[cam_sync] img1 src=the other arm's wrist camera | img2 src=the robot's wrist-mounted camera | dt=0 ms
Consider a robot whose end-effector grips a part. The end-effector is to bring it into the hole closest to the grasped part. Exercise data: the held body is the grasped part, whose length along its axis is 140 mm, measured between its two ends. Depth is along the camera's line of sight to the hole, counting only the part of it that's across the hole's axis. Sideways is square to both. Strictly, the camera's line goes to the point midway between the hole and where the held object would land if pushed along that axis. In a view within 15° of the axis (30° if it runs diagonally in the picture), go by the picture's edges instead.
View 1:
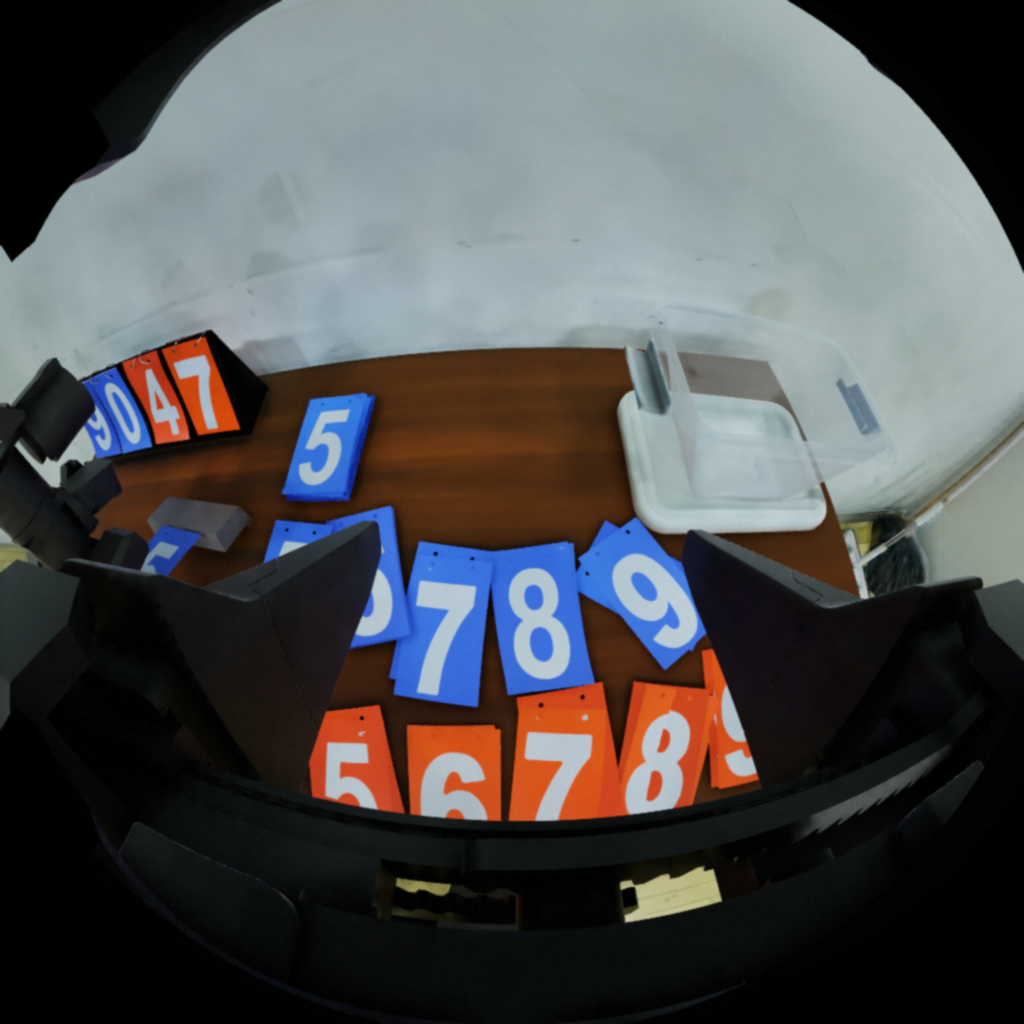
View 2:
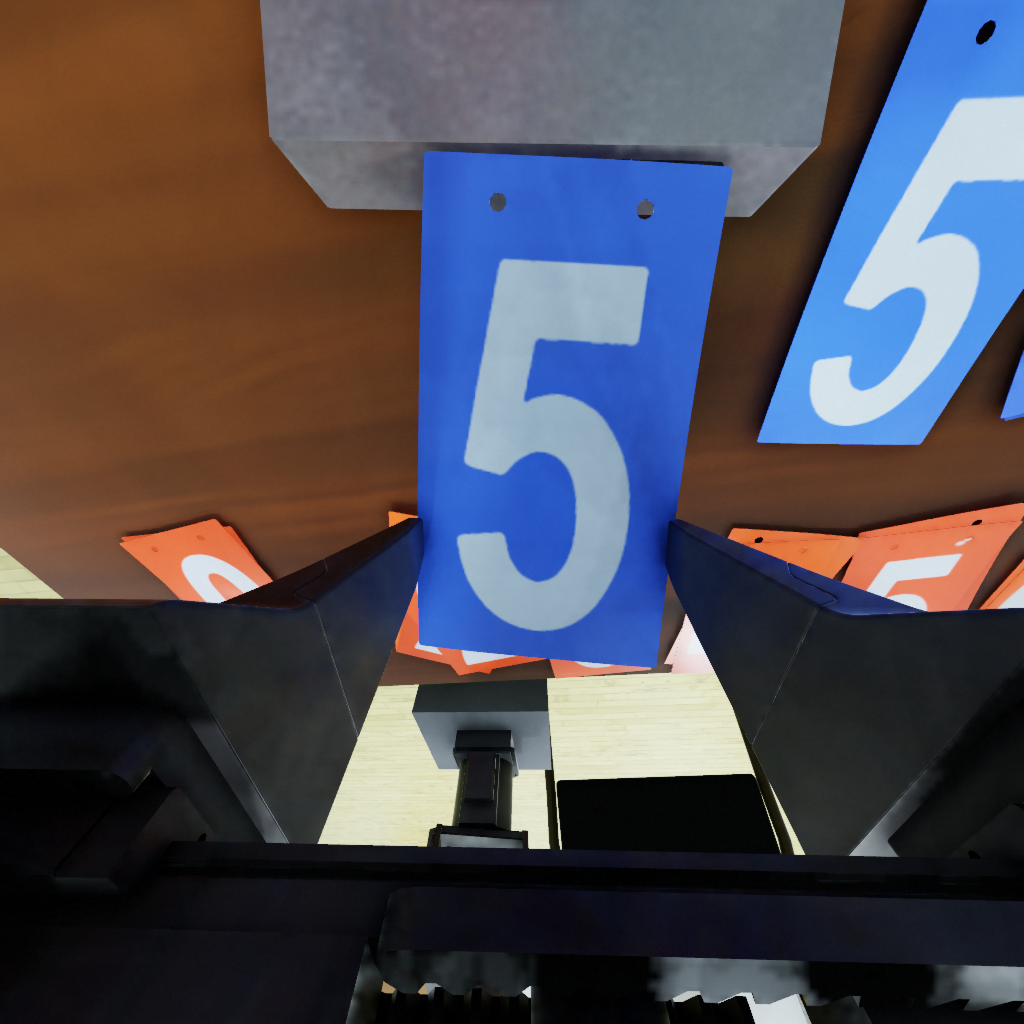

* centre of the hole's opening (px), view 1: (184,531)
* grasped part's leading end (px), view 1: (181,529)
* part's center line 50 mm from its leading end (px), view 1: (156,559)
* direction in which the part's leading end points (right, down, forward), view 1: [0.13, -0.63, 0.76]
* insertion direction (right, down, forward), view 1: [0.11, -0.63, 0.76]
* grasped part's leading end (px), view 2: (575,154)
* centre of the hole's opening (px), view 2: (573,161)
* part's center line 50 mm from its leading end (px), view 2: (559,363)
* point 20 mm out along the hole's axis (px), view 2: (567,245)
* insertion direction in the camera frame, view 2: [0.04, -0.98, -0.18]
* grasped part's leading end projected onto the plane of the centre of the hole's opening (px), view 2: (576,143)
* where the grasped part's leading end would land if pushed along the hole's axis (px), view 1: (182,527)
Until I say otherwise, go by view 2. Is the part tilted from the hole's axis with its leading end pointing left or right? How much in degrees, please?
right, 1°
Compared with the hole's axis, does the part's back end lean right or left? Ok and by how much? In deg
left, 1°
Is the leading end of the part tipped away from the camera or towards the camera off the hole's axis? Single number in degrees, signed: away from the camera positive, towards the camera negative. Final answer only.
0
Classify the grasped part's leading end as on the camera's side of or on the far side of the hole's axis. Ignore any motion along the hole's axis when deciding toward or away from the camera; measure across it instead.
camera's side
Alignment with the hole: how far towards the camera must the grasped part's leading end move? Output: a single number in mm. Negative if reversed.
-5.8
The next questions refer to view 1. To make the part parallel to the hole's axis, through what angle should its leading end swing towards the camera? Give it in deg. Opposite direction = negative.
-1
